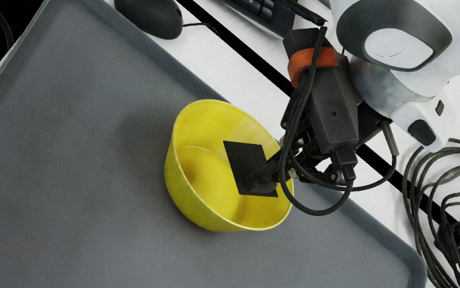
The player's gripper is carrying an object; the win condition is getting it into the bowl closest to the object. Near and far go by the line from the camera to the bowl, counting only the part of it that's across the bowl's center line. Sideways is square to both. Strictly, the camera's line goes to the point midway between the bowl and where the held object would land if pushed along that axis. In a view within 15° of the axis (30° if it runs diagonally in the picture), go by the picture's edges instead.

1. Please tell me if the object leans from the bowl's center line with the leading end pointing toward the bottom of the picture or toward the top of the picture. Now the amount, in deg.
Up, 1 deg

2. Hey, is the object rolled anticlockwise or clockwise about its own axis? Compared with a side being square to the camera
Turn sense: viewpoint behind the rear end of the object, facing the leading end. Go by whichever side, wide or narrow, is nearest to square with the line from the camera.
Clockwise

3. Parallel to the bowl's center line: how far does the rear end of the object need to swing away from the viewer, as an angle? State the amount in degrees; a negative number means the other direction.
0

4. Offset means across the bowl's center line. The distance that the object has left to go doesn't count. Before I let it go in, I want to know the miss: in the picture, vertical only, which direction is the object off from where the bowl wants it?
Down

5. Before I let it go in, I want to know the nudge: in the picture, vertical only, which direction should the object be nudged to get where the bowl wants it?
Up

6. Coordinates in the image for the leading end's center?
(250, 169)

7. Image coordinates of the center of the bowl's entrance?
(235, 162)

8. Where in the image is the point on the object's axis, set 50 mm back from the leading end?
(276, 148)

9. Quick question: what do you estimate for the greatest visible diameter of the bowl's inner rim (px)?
145 px

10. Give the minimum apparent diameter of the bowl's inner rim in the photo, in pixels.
93 px

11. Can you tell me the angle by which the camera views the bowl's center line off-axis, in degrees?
50 deg

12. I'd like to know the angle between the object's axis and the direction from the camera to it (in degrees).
51 deg

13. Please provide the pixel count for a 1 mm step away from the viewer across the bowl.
0.5

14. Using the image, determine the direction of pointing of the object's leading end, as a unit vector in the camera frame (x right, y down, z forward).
[-0.59, 0.50, 0.63]

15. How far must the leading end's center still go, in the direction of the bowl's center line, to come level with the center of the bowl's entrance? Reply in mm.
9 mm

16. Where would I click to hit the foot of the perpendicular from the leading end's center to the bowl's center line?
(239, 158)

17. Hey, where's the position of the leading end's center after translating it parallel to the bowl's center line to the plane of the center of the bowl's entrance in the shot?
(245, 173)
